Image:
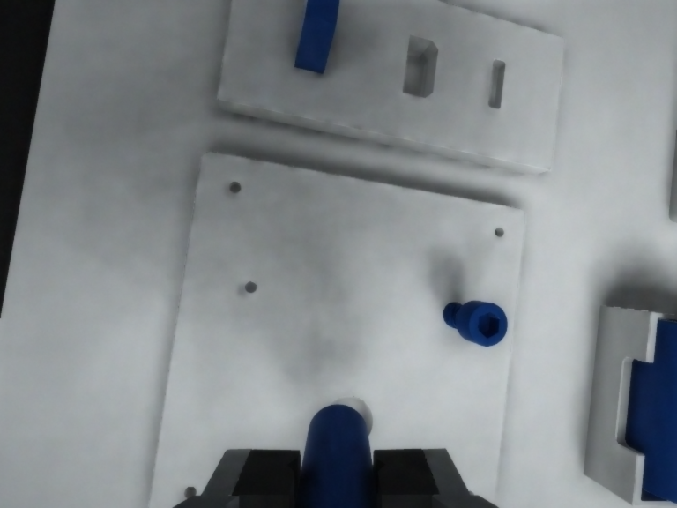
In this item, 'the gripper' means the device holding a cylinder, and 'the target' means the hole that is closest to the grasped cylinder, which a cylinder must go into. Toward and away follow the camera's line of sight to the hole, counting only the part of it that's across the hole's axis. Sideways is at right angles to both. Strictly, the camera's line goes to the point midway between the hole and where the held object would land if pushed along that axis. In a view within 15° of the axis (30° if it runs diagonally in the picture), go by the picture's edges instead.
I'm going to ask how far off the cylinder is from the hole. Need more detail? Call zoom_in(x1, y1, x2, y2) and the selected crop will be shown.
zoom_in(210, 268, 450, 508)
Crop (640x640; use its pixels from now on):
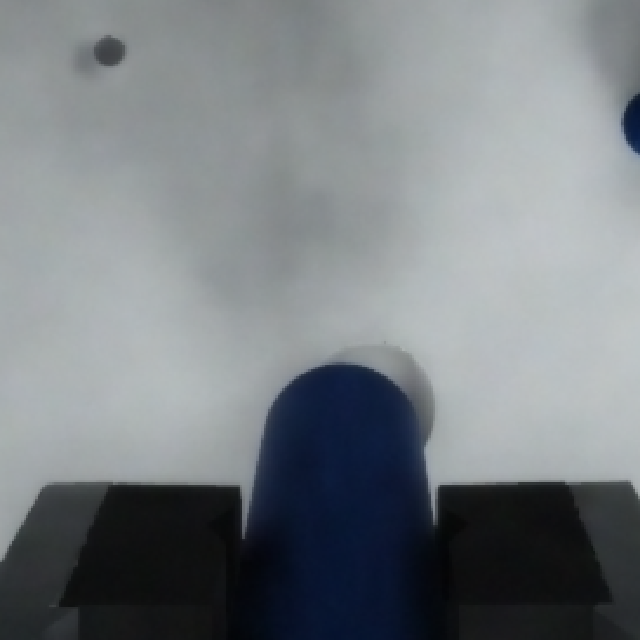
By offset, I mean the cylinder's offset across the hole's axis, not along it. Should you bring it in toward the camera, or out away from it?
Out away from it
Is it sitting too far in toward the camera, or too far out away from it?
Too far in toward the camera
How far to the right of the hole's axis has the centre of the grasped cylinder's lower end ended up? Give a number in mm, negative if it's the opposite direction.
-3.7
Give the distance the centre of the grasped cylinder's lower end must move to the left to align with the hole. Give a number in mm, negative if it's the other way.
-3.7
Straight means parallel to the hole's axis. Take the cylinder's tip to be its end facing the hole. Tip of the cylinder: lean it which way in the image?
Left
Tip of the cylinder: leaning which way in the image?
Right
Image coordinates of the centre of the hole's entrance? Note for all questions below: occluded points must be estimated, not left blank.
[367, 413]
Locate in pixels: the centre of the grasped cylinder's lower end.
[342, 440]
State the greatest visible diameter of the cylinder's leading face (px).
159 px
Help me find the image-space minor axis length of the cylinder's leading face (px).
156 px
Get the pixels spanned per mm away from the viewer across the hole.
8.2
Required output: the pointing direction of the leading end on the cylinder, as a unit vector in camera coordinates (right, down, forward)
[0.01, -0.01, 1.00]
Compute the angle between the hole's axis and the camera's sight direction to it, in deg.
26 deg
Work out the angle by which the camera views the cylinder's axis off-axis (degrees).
25 deg
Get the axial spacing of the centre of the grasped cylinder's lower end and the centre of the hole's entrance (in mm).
18.5 mm
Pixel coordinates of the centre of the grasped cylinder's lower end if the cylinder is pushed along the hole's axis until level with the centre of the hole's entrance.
[308, 372]
